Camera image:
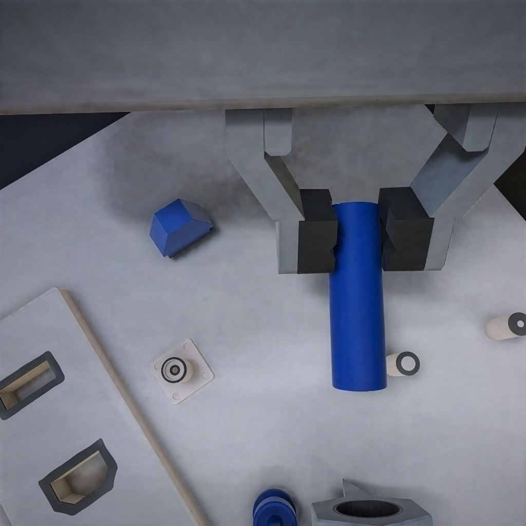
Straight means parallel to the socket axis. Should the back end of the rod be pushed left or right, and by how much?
Left, 2.5°
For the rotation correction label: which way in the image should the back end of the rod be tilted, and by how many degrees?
Left, 2.5°
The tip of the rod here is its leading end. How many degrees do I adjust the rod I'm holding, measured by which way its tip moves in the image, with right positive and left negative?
2.5°
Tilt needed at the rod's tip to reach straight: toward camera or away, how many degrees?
Toward, 9.5°
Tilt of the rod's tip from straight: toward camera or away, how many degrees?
Away, 9.5°
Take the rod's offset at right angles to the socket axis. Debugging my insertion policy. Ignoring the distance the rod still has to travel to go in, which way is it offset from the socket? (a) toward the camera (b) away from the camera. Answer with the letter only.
a
